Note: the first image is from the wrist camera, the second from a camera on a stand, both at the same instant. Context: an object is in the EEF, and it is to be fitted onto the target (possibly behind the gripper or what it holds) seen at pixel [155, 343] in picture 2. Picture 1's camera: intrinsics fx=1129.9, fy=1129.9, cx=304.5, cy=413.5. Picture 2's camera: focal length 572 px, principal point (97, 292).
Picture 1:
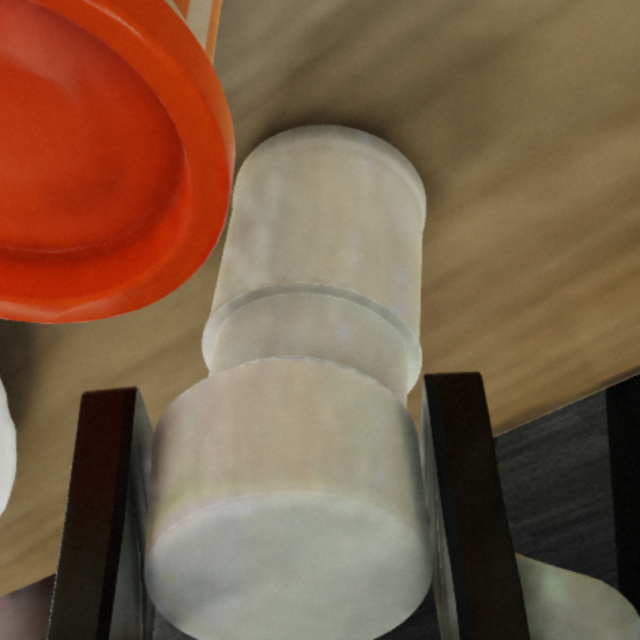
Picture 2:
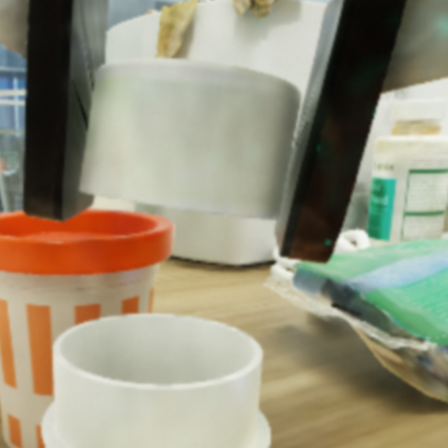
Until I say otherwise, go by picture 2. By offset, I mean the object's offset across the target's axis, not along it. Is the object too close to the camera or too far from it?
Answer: Too far

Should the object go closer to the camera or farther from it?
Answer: Closer

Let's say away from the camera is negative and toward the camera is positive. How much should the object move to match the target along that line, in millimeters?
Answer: +17.8 mm

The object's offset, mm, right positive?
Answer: 2.9 mm

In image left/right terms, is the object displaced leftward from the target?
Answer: No

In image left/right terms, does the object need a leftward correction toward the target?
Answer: Yes

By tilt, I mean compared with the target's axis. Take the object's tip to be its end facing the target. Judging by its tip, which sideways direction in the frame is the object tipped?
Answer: Left

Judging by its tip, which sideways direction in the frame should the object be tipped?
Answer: Right

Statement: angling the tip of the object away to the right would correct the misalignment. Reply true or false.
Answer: true

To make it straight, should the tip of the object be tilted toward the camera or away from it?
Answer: The tip should be tilted 4.3° away from the camera.

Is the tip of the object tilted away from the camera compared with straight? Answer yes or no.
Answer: no
